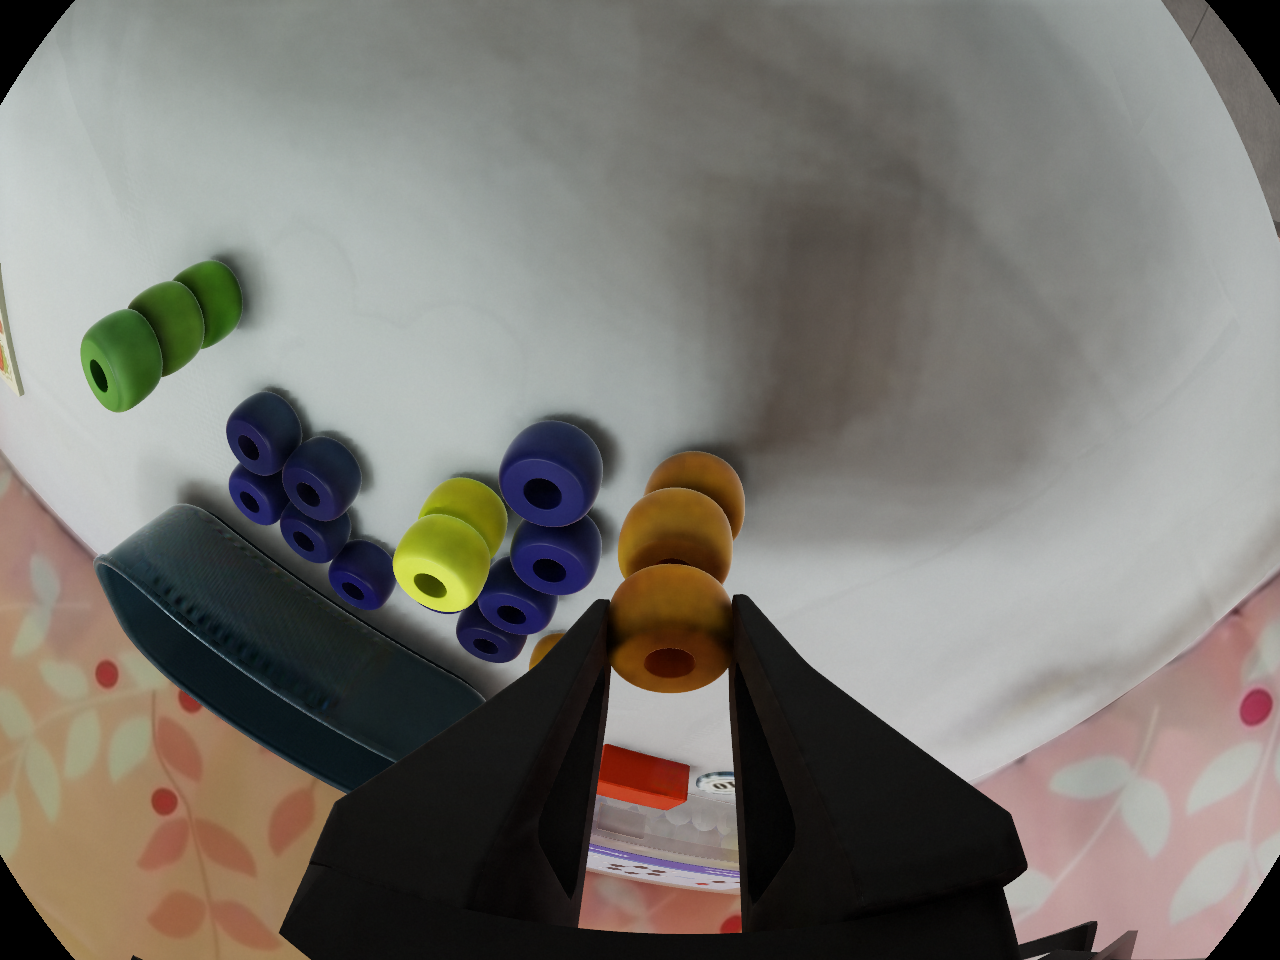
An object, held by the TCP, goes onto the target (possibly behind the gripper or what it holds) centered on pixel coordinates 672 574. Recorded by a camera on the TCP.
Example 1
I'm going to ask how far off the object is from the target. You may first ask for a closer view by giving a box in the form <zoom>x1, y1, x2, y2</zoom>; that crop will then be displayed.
<zoom>580, 540, 800, 760</zoom>
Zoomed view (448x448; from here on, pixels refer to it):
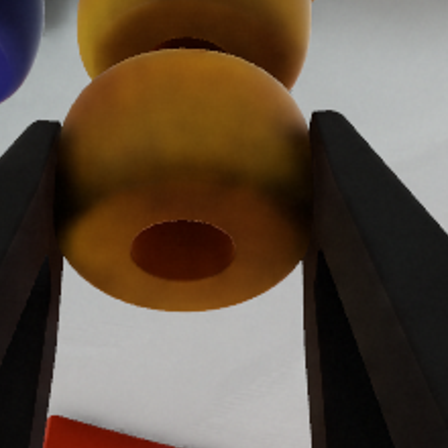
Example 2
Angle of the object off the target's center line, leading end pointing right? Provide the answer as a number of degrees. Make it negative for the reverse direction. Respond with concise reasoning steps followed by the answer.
Leading end at (185, 122)
10 mm back along its center line: (184, 189)
If it were straight, that would be at (177, 193)
The difference has a component of 5.9 px right
At about 9.31 px/mm, that's 5.9 / 9.31 = 0.6 mm
Its back end leans asin(0.6 / 10) = 3° that way, so its leading end points left
Final answer: -3
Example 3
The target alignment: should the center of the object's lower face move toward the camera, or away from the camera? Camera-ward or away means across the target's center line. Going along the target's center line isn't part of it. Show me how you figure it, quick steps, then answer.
Leading end at (185, 122), target at (189, 69)
Gap along the axis ≈ 6.3 mm
Pushed straight on, it lands at (189, 82)
Its miss has a component of 12.6 px away from the camera
Scale that way ≈ 5.68 px/mm
Offset = 12.6 / 5.68 = 2.2 mm
Final answer: Toward
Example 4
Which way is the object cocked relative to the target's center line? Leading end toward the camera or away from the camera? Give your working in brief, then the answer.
Leading end at (185, 122)
10 mm back along its center line: (184, 189)
If it were straight, that would be at (177, 193)
The difference has a component of 3.7 px toward the camera
At about 5.37 px/mm, that's 3.7 / 5.37 = 0.7 mm
Its back end leans asin(0.7 / 10) = 4° that way, so its leading end points away from the camera
Final answer: Away
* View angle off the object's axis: 47 degrees
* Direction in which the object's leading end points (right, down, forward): [0.06, -0.55, 0.84]
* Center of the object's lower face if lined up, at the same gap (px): (185, 110)
